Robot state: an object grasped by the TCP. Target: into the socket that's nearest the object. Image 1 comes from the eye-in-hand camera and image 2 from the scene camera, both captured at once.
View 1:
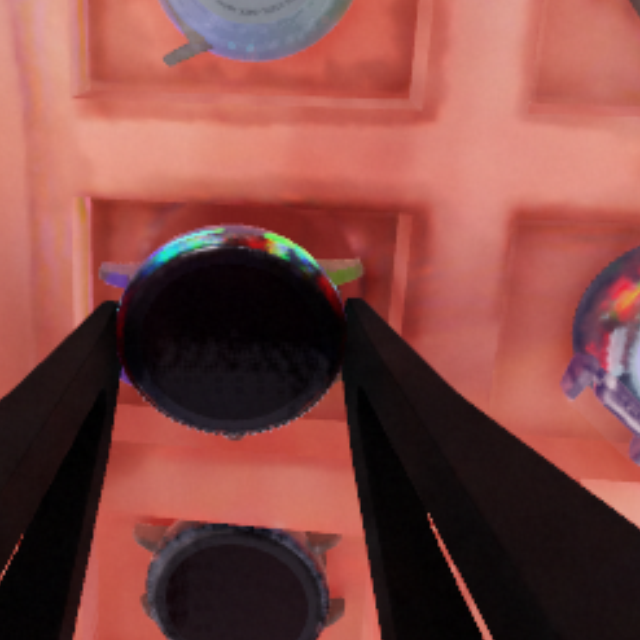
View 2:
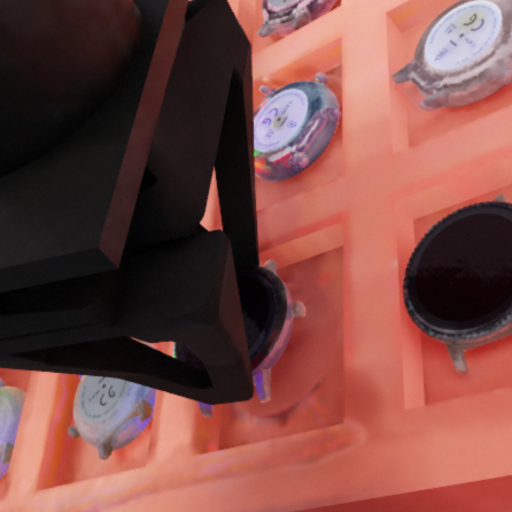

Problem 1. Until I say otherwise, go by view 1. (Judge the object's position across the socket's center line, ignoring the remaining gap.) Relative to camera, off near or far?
Near

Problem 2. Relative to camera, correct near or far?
Far

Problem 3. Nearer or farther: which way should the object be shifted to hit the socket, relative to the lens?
Farther

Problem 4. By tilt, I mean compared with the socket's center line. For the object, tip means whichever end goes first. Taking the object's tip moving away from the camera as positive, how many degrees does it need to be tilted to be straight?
3°

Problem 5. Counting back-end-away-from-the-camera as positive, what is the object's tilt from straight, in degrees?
3 degrees

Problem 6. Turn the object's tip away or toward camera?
away

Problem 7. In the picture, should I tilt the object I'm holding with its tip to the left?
No

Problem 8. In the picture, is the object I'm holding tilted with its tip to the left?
Yes

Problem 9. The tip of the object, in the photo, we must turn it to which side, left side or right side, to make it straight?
right
